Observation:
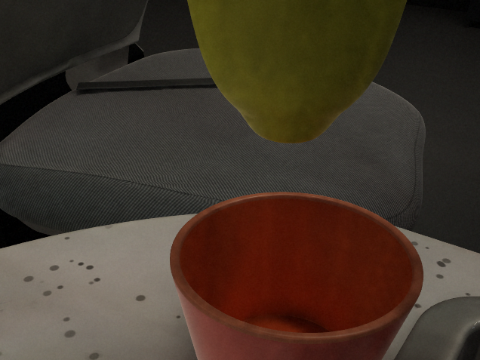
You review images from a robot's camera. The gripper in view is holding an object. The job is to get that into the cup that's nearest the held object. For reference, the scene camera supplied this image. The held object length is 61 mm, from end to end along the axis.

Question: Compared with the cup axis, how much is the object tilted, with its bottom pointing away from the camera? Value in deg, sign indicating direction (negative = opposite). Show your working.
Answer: If it were straight, the object would be seen about 68° from end-on
It's seen about 71° from end-on
Its top leans 71 - 68 = 3° away from the camera, so its bottom points toward the camera
So: -3
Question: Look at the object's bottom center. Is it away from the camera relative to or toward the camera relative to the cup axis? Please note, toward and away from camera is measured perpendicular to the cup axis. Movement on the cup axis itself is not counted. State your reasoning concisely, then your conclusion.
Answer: Bottom at (289, 138), cup at (294, 250)
Gap along the axis ≈ 26.3 mm
Pushed straight in, it lands at (279, 245)
Its miss has a component of 3.7 px away from the camera
Scale that way ≈ 2.42 px/mm
Offset = 3.7 / 2.42 = 1.5 mm
So: away
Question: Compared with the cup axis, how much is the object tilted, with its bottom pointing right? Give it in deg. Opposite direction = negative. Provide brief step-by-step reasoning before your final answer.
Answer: Bottom at (289, 138)
20 mm back along its center line: (292, 27)
If it were straight, that would be at (298, 28)
The difference has a component of 6.3 px left
At about 5.66 px/mm, that's 6.3 / 5.66 = 1.1 mm
Its top leans asin(1.1 / 20) = 3° that way, so its bottom points right
So: 3
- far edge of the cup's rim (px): (299, 195)
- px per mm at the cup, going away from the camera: 2.4
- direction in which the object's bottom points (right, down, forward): [0.03, 0.80, 0.59]
